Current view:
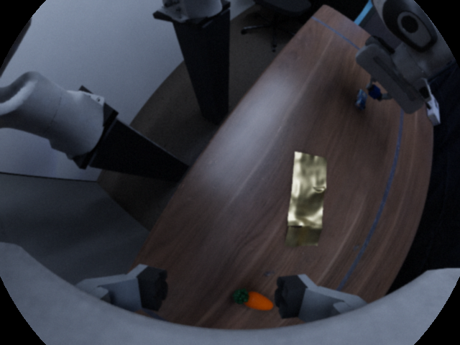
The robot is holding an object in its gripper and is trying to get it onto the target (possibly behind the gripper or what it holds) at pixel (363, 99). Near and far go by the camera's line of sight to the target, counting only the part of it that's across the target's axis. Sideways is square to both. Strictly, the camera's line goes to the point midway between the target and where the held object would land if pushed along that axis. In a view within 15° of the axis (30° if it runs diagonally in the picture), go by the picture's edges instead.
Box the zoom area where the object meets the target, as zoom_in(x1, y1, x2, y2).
zoom_in(310, 40, 410, 140)
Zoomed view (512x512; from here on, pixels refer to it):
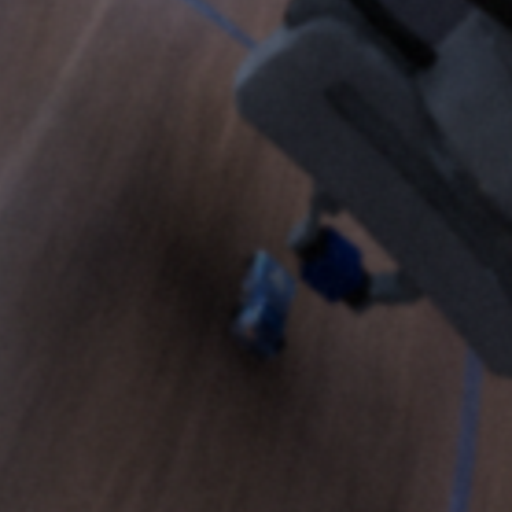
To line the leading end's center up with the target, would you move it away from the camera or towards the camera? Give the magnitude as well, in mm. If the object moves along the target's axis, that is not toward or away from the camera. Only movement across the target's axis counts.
Hard to tell from this view: somewhere between 15 mm towards and 1 mm away. I'd look again from closer, or from another side.
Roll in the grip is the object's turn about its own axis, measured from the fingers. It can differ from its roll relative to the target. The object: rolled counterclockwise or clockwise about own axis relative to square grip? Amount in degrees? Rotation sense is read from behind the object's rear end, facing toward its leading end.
Hard to tell from this view: probably between 1.0° clockwise and 34.0° counterclockwise. A closer look or another angle would help.
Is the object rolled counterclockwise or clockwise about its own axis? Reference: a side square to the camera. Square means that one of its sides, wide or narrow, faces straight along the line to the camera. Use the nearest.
counterclockwise
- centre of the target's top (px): [276, 304]
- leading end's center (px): [316, 275]
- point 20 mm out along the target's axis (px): [299, 288]
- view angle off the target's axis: 53.8°
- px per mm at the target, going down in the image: 1.9
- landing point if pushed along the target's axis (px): [280, 300]
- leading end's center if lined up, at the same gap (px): [313, 279]
